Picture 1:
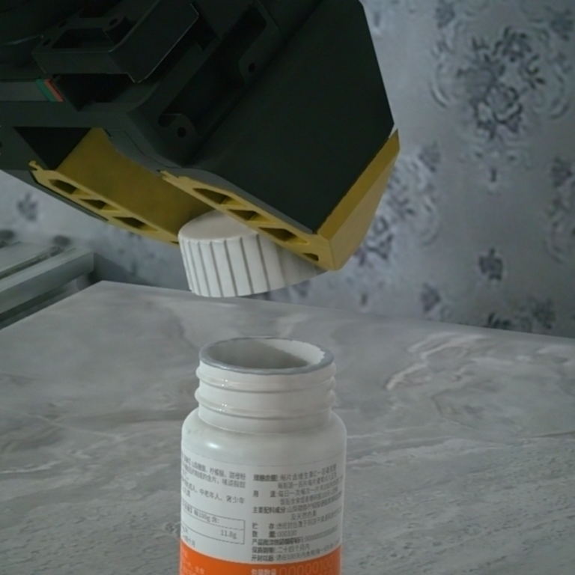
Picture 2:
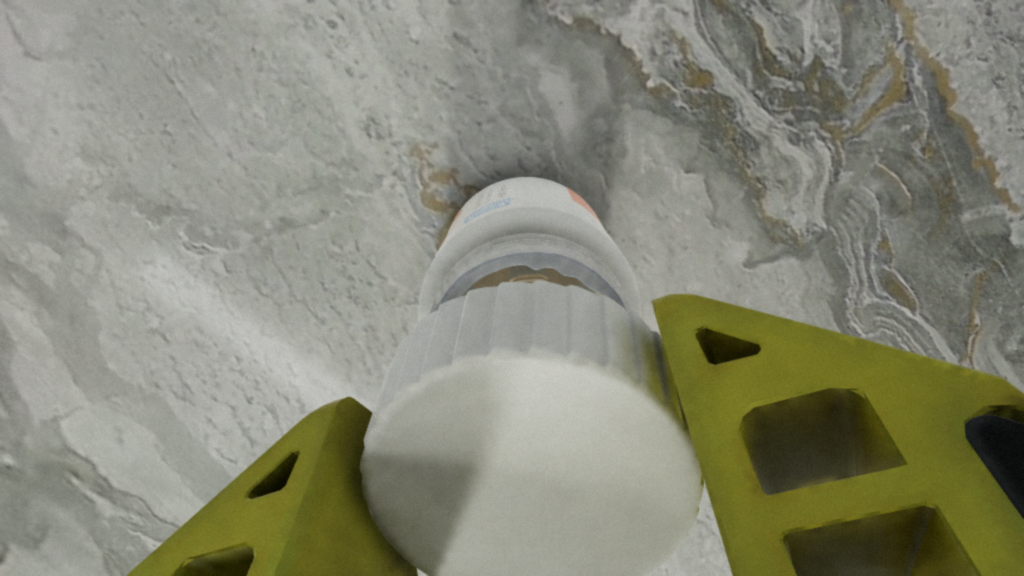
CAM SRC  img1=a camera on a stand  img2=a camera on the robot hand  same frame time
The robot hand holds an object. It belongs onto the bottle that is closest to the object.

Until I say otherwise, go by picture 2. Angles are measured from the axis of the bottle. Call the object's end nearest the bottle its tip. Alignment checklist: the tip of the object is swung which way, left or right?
right
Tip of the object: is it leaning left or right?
Right.
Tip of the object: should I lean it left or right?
Left.
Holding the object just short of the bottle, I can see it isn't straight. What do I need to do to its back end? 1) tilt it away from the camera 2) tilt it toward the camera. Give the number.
2
